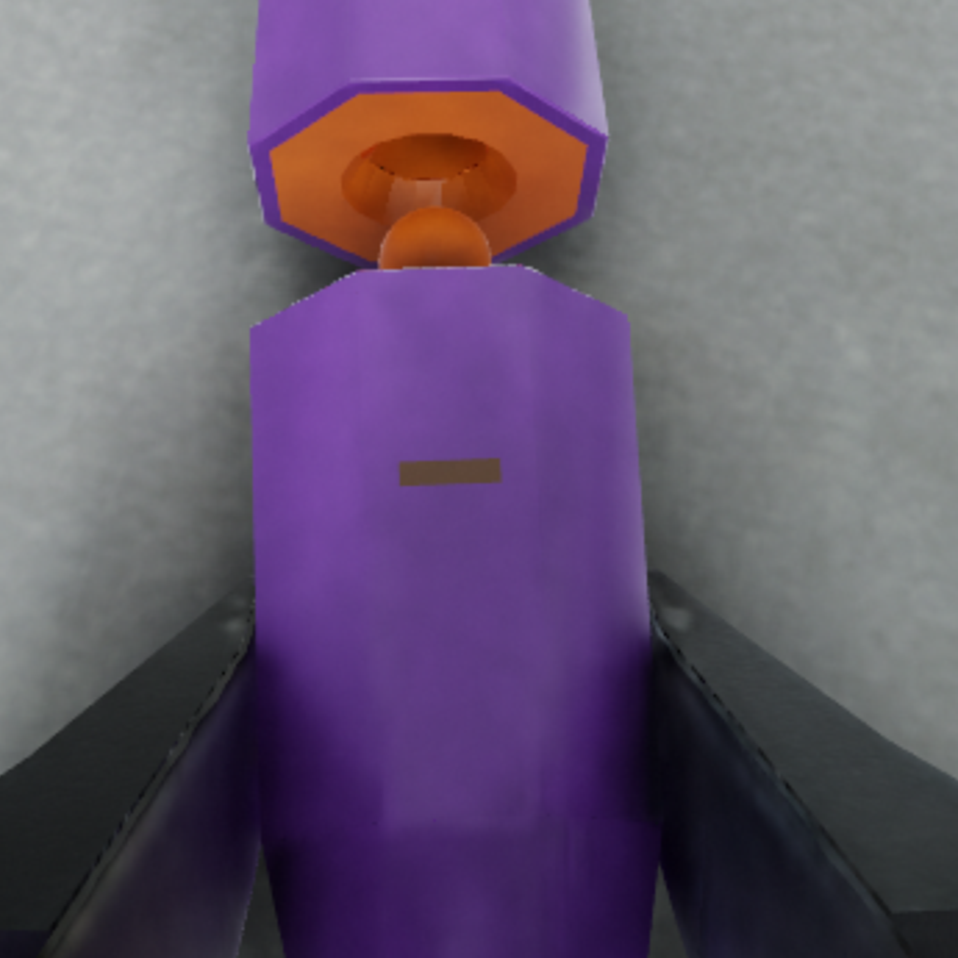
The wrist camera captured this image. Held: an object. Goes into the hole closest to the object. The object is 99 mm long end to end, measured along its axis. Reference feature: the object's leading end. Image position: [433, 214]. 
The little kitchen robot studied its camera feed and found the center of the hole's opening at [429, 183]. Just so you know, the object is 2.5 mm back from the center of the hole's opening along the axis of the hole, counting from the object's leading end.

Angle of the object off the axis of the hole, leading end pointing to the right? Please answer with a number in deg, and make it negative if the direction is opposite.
-0.6
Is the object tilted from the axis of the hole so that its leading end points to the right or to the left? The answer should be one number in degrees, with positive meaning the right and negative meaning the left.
-0.6
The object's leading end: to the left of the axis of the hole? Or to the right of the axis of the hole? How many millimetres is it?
0 mm
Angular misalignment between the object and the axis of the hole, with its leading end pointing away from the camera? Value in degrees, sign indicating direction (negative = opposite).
-0.5
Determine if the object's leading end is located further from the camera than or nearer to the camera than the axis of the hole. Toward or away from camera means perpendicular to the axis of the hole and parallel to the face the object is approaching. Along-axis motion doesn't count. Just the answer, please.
further
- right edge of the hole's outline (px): [514, 180]
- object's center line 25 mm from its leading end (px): [444, 451]
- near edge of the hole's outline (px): [427, 135]
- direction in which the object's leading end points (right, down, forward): [-0.05, -0.90, 0.43]
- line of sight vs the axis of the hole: 57.8 degrees
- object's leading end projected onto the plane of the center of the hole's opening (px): [432, 193]
